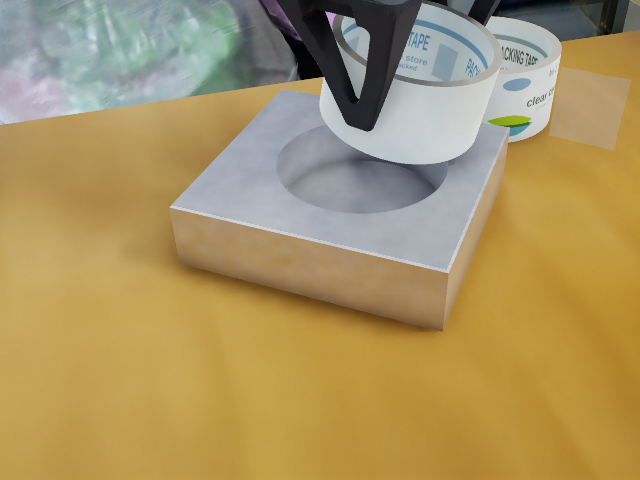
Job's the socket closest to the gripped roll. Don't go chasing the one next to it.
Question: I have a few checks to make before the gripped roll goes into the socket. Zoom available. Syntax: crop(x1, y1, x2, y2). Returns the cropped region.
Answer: crop(190, 0, 560, 370)
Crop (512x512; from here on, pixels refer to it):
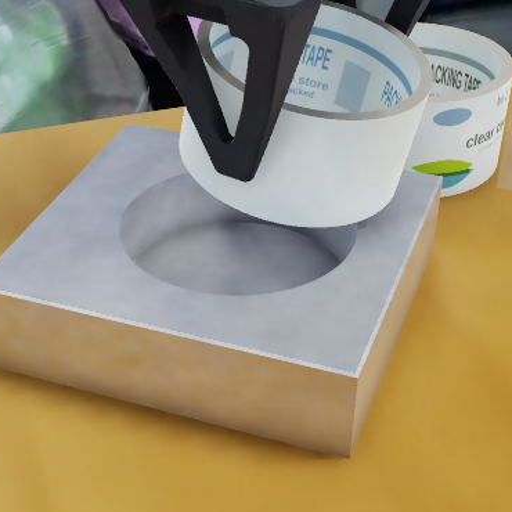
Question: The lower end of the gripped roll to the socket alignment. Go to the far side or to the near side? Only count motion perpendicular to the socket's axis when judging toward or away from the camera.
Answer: Near side
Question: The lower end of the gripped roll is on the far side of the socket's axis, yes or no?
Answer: Yes
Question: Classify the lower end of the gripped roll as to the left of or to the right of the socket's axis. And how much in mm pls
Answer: Right, 18.8 mm
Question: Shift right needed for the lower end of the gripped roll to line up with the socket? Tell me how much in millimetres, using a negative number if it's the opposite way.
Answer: -18.8
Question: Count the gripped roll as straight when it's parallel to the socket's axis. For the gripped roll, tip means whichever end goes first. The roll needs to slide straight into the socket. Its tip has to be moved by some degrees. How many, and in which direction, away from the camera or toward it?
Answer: 5 degrees, toward the camera.
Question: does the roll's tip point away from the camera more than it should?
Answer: yes
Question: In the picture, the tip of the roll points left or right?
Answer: left
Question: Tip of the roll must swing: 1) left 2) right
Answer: 2
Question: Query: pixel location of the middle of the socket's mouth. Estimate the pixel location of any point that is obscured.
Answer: (237, 225)
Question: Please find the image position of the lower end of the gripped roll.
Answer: (288, 157)
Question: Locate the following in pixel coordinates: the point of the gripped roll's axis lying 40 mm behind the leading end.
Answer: (312, 65)
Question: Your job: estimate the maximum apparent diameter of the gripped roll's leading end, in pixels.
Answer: 222 px
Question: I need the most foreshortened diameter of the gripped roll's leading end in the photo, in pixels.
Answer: 123 px
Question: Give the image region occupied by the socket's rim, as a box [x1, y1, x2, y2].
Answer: [119, 166, 357, 295]
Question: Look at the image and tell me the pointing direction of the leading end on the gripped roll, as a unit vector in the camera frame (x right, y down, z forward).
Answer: [-0.14, 0.71, 0.69]
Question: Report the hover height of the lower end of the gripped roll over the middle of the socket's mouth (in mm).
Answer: 14.6 mm
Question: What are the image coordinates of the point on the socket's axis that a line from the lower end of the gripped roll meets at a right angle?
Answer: (237, 191)
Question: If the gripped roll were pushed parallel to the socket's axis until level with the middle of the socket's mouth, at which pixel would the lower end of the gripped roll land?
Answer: (287, 190)
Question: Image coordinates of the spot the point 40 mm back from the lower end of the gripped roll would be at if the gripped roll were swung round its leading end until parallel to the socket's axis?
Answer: (292, 58)
